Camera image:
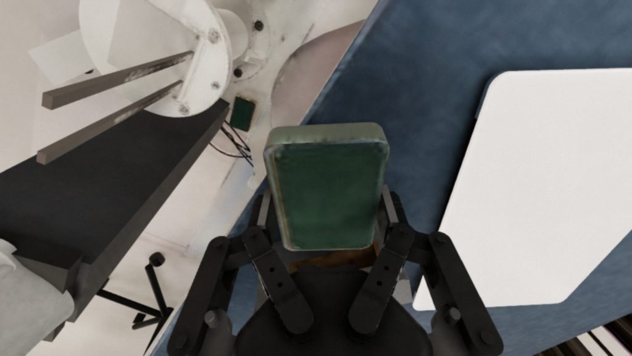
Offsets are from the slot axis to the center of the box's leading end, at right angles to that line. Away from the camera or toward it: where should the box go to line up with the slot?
Toward it
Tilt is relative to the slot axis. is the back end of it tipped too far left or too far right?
right
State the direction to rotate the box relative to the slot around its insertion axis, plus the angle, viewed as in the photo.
counterclockwise, 4°
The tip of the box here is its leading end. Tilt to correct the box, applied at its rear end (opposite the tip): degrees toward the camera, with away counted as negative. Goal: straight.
-12°
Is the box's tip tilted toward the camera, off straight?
No.
